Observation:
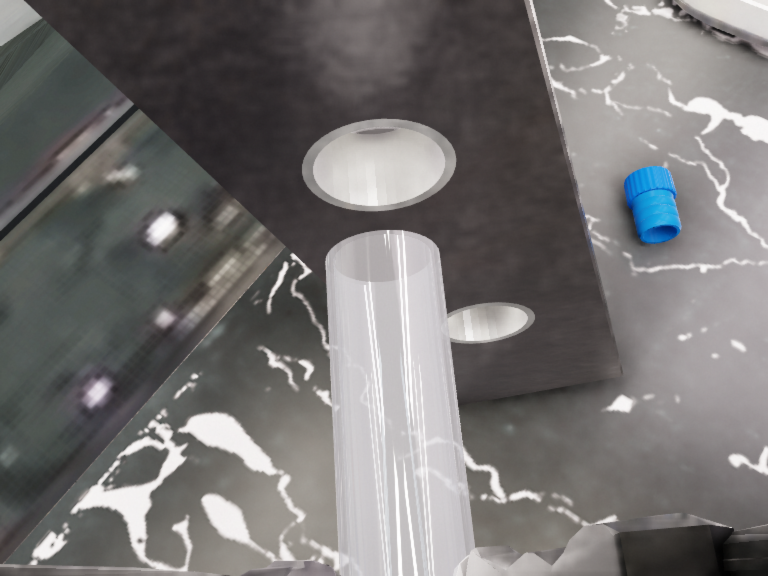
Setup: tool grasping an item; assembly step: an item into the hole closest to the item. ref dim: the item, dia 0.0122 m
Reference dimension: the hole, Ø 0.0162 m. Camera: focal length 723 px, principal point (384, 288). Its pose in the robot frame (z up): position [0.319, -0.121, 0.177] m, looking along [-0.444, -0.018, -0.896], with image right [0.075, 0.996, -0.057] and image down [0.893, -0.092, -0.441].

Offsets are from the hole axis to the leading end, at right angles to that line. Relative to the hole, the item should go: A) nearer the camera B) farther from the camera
B
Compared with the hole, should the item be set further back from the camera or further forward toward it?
Further back
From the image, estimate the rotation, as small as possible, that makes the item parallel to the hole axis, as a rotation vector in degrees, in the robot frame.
[0, 0, 0]
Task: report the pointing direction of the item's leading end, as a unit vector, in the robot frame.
[-1.00, 0.00, 0.00]
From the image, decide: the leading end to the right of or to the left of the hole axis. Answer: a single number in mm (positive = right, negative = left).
-1
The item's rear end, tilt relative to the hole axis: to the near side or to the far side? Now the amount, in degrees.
0 degrees
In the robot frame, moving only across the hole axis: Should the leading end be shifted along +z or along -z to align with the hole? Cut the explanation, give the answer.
-z
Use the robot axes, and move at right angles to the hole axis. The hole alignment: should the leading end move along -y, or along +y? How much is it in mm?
0 mm
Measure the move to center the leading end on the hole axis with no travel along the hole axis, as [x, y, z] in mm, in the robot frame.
[0.0, 0.4, -5.2]
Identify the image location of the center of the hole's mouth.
(379, 169)
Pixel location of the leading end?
(382, 259)
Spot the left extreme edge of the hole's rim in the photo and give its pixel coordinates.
(313, 175)
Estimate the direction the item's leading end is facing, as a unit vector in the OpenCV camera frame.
[-0.07, -0.89, 0.45]
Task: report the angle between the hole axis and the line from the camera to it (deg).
54
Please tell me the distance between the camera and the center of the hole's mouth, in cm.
9.0 cm
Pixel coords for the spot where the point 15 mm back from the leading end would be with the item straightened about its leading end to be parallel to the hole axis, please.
(393, 394)
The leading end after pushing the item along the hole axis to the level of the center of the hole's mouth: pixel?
(372, 143)
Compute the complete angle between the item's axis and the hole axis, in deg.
0
